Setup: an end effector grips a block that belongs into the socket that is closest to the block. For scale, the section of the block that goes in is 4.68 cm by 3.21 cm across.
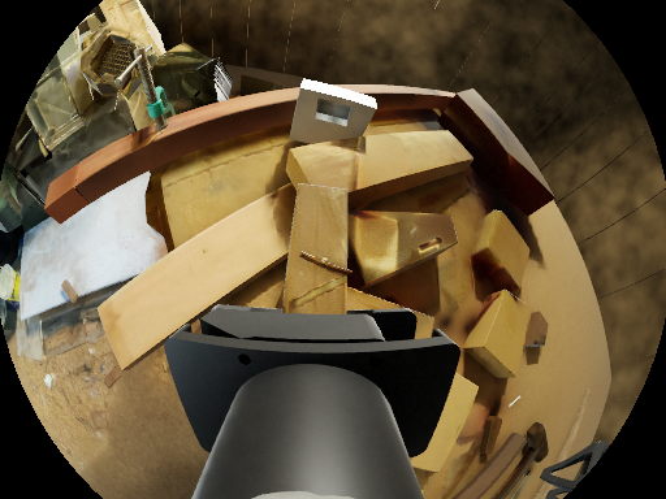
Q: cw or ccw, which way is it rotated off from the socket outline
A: ccw

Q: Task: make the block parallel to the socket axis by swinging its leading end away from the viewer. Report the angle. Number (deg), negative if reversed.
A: -2
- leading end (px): (323, 196)
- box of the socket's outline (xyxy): [315, 98, 352, 126]
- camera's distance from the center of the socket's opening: 32.1 cm
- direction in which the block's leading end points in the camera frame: [0.06, -0.90, 0.43]

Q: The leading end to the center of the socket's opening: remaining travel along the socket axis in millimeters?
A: Unclear from this far: about 120 to 153 mm. A closer look would settle it.
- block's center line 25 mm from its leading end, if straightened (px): (320, 219)
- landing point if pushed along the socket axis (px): (333, 112)
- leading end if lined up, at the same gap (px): (323, 196)
